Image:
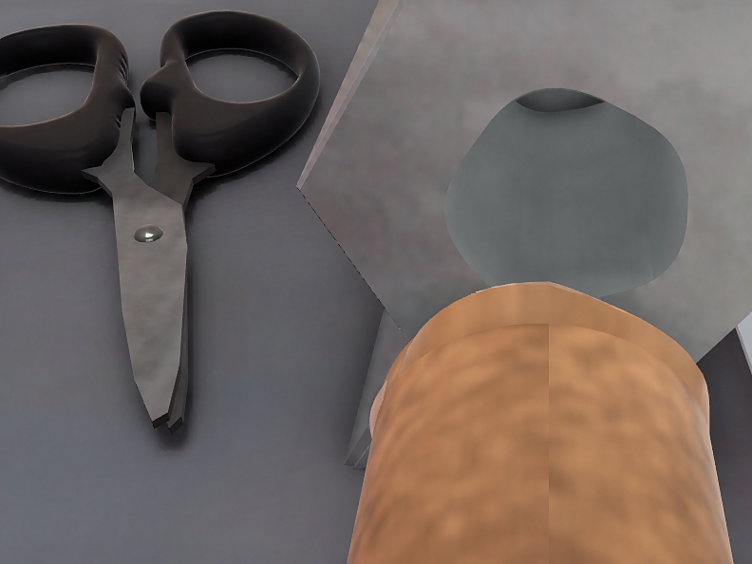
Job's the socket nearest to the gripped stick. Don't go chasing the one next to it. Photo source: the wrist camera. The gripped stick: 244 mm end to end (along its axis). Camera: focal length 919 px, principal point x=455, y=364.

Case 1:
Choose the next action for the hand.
Shift the gripped stick 1.6 mm right and 4.3 mm away from the camera. Then push it straight in.

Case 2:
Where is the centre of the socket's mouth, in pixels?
x=567, y=207

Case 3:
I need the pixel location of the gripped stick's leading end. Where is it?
x=538, y=409

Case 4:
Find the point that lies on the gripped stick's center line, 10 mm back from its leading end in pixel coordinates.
x=537, y=549

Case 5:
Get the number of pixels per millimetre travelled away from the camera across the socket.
10.4

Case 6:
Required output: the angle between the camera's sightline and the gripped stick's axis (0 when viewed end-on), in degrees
43.4

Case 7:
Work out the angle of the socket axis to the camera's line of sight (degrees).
31.1

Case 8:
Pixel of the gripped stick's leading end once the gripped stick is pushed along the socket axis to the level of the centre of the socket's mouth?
x=549, y=161
